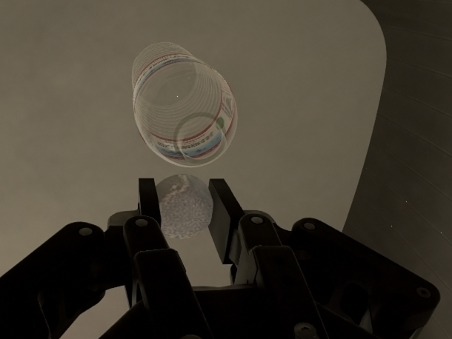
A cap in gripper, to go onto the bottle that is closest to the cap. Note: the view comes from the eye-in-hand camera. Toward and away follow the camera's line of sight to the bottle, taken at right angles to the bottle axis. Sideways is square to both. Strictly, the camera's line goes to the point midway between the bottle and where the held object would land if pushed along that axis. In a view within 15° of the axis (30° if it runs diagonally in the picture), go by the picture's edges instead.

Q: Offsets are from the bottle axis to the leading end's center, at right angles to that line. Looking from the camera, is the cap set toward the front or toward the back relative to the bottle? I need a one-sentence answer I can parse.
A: It is set toward the back.
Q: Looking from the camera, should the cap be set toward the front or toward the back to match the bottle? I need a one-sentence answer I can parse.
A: It should be set toward the front.
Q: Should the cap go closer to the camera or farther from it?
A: Closer
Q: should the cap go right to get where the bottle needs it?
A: yes
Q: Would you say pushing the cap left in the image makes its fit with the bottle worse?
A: Yes
